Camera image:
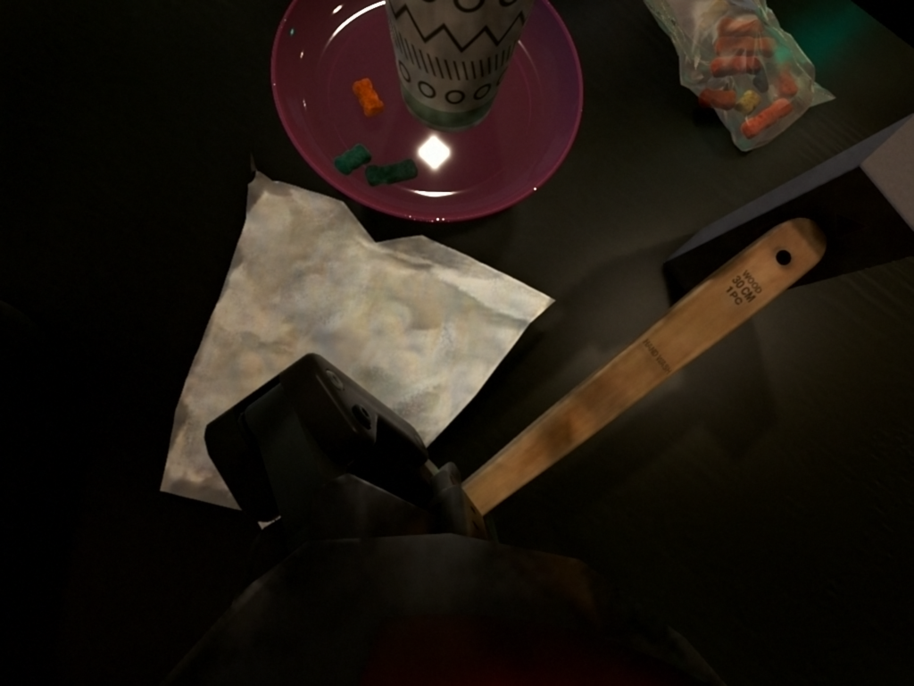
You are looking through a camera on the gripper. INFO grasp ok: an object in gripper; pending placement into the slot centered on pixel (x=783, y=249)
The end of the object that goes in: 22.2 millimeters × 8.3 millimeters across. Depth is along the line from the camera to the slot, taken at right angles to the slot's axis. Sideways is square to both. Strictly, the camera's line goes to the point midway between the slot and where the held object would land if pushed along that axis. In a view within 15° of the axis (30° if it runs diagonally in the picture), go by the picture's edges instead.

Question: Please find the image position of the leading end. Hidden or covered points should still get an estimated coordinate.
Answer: [813, 230]
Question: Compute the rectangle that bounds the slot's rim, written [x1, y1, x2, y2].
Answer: [753, 221, 816, 275]
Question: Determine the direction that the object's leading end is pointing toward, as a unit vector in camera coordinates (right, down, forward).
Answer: [0.80, -0.60, 0.09]
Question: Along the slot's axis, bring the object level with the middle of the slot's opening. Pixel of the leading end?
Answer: [818, 225]
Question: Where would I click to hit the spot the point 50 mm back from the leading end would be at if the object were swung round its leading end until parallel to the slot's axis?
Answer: [737, 301]
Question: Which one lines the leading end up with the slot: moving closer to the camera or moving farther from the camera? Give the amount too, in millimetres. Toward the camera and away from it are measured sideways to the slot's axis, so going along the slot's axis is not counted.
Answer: farther, 19.4 mm
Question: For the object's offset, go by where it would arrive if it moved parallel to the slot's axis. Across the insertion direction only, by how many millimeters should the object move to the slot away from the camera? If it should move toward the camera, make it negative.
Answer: +19.4 mm
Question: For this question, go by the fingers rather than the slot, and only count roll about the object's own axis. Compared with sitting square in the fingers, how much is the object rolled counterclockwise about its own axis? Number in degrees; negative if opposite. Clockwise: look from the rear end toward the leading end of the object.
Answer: -1
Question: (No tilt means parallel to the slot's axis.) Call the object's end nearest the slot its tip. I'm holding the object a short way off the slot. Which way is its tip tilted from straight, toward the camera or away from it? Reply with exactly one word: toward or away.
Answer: toward
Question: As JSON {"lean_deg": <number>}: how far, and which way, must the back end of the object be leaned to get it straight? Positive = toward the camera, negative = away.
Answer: {"lean_deg": 4}
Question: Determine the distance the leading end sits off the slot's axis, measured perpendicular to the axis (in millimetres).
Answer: 19.6 mm
